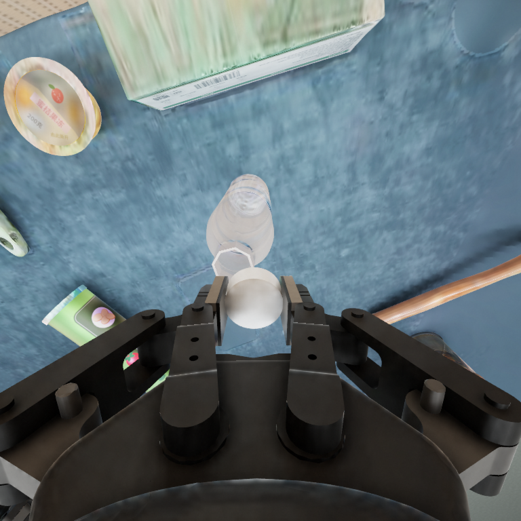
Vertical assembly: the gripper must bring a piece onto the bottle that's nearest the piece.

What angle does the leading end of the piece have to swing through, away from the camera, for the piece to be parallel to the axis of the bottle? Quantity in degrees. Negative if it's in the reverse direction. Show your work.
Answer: If it were straight, the piece would be seen about 30° from end-on
It's seen about 30° from end-on
Its rear end leans 30 - 30 = 0°
Answer: 0
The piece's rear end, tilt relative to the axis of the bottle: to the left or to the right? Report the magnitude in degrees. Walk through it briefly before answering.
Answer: Leading end at [254, 291]
10 mm back along its center line: [253, 301]
If it were straight, that would be at [253, 301]
The difference has a component of 0.4 px to the right
At about 1.9 px/mm, that's 0.4 / 1.9 = 0.2 mm
Its rear end leans asin(0.2 / 10) = 1° that way, so its leading end points to the left
Answer: 1° right
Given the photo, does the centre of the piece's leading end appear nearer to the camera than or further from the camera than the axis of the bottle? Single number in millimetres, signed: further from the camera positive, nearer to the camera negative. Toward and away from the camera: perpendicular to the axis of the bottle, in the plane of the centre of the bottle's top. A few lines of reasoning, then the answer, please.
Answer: Leading end at [254, 291], bottle at [233, 266]
Gap along the axis ≈ 14.1 mm
Pushed straight on, it lands at [254, 280]
Its miss has a component of 10.4 px further from the camera
Scale that way ≈ 1.49 px/mm
Offset = 10.4 / 1.49 = 7.0 mm
Answer: 7.0
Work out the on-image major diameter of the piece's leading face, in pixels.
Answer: 54
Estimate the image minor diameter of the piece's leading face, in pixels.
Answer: 47
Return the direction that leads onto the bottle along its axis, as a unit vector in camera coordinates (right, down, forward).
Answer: [0.00, -0.40, 0.92]
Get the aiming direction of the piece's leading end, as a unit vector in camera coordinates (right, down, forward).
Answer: [-0.02, -0.40, 0.91]
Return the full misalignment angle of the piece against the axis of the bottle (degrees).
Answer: 1
